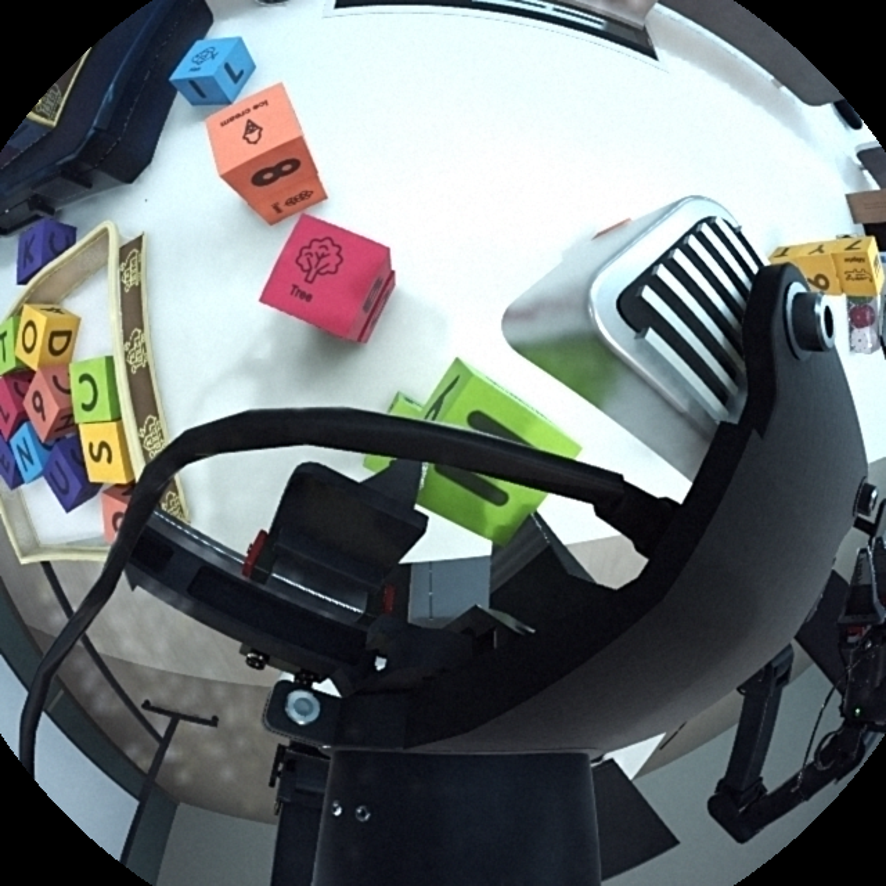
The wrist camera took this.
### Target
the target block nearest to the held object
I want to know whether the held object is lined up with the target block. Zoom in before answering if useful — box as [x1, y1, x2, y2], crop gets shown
[310, 240, 610, 540]
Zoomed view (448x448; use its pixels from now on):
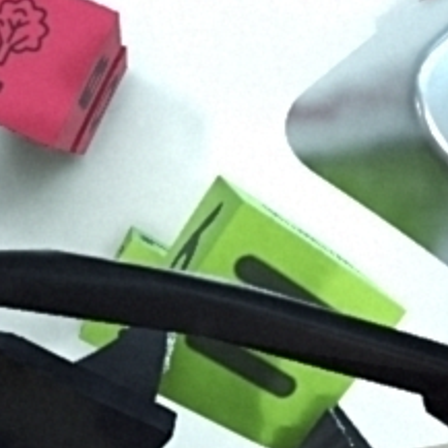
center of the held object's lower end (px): (240, 280)
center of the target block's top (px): (155, 316)
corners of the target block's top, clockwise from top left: (132, 237), (233, 293), (176, 388), (77, 337)
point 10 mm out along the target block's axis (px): (156, 322)
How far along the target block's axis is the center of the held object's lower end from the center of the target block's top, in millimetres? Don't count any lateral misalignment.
Unclear at this size: probably 42 to 66 mm. A closer look would help.
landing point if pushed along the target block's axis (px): (213, 250)
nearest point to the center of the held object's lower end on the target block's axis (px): (163, 365)
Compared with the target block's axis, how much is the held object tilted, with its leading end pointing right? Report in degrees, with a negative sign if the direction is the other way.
3
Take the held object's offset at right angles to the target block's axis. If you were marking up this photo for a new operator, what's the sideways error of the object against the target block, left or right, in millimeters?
Right, 24.8 mm
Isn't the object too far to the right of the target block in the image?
Yes
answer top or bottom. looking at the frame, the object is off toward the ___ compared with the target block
top
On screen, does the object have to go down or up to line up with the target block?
Down
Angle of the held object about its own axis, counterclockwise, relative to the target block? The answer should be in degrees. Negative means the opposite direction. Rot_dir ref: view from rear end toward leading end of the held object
-1
